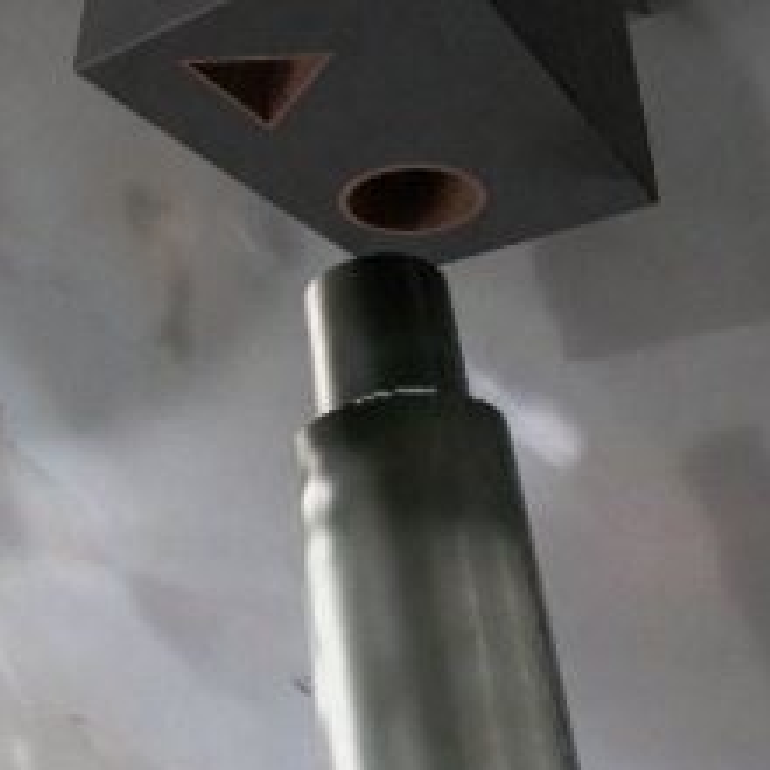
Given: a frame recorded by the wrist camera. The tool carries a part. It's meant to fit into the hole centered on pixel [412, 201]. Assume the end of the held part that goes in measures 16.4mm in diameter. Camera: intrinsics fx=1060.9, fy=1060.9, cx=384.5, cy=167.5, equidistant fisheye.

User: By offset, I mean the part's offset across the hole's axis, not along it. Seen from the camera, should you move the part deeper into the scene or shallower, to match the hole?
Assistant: Deeper
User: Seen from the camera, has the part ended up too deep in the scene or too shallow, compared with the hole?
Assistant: Too shallow
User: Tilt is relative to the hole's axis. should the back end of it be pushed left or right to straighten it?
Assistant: left
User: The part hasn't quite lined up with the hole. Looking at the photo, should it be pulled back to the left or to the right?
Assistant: It should be pulled back to the right.
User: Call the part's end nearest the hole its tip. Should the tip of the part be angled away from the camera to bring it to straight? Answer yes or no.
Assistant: no
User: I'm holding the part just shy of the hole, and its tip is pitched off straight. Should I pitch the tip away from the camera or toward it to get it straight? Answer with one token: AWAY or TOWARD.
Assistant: TOWARD
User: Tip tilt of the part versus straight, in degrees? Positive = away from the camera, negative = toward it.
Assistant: +11°
